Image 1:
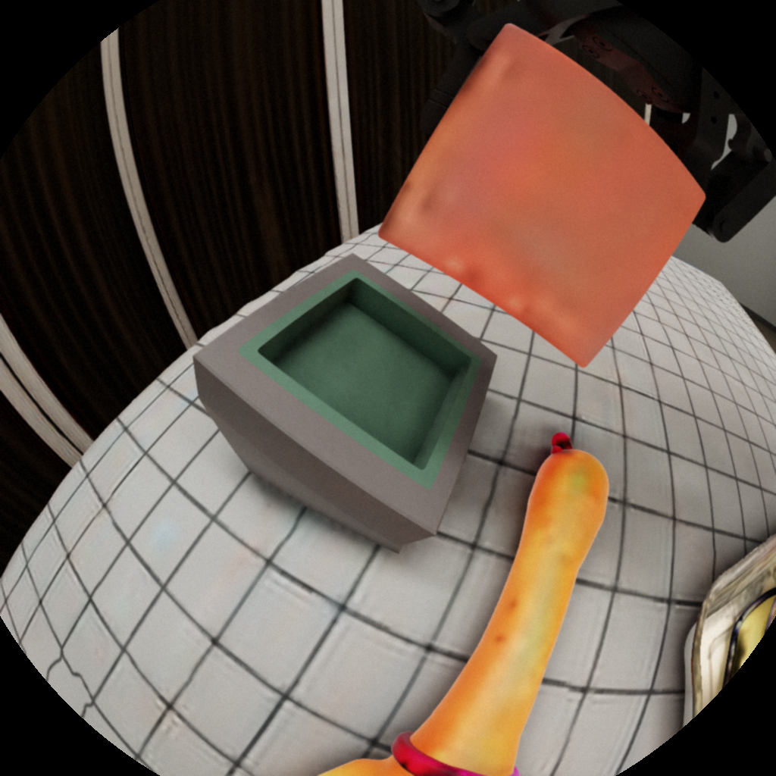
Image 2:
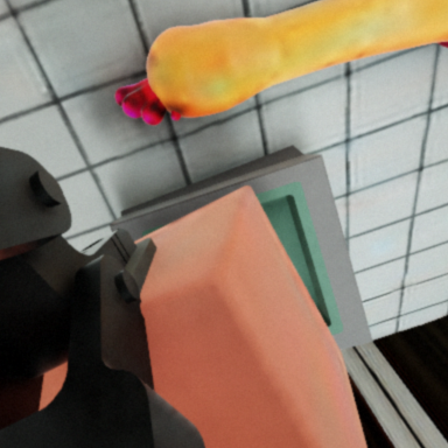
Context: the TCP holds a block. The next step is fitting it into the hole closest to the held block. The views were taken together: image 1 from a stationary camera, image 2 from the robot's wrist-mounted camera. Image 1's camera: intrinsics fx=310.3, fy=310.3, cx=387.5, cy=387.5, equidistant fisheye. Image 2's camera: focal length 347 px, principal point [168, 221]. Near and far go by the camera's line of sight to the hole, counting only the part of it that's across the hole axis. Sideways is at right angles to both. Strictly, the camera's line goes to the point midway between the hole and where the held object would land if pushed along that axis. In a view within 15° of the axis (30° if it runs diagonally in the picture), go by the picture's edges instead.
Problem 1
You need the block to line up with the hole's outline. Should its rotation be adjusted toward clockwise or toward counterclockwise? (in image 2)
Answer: It should be adjusted toward clockwise.

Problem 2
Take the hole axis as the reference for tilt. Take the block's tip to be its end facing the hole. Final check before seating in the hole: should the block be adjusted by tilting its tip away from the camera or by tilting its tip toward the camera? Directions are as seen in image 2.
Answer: It should be adjusted by tilting its tip 4° away from the camera.

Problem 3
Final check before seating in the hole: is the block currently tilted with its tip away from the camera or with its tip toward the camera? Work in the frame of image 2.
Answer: It is tilted with its tip 4° toward the camera.

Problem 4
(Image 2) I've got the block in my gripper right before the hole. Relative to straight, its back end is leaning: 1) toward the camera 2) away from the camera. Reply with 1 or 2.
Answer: 2

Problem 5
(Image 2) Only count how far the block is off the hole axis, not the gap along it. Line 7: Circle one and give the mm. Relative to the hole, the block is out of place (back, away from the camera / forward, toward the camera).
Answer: Forward, toward the camera, 11 mm

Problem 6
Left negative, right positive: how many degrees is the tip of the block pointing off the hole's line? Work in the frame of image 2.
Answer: 13°

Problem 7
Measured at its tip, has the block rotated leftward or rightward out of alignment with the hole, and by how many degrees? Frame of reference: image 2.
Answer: Rightward, 13°

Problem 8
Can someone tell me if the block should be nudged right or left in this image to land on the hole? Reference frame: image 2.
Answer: It should be nudged right.
